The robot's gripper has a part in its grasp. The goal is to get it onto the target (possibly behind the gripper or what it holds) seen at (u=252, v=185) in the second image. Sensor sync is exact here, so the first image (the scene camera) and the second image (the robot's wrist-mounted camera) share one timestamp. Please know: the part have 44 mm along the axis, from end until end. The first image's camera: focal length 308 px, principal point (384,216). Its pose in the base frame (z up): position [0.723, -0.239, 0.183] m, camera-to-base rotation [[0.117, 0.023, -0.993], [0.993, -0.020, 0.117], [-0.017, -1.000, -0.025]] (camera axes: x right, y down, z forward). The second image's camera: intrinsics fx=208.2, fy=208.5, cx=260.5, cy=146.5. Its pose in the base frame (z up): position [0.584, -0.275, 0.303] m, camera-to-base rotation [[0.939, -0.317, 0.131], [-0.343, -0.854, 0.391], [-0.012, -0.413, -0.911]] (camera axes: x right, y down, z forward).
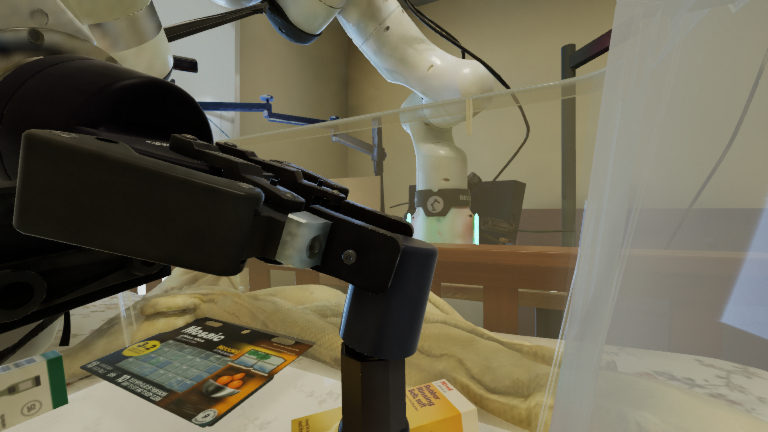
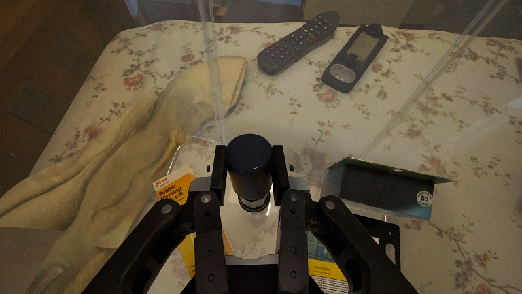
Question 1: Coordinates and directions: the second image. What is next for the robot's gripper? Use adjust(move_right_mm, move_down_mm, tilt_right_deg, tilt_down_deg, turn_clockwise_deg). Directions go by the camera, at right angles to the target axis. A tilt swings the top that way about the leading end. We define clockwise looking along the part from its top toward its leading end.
adjust(-0.3, 3.0, 1, 13, 0)
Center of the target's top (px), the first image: (371,345)
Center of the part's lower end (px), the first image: (378,337)
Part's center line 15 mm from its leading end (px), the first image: (385,304)
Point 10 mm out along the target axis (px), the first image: (371,323)
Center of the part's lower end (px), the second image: (252,181)
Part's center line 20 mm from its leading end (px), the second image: (250,168)
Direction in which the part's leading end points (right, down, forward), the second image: [0.03, 0.61, 0.79]
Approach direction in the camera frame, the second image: [0.01, 0.41, 0.91]
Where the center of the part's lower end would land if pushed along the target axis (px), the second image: (252,182)
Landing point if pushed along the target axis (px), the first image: (378,346)
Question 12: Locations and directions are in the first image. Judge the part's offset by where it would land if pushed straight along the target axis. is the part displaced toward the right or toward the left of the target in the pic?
toward the right
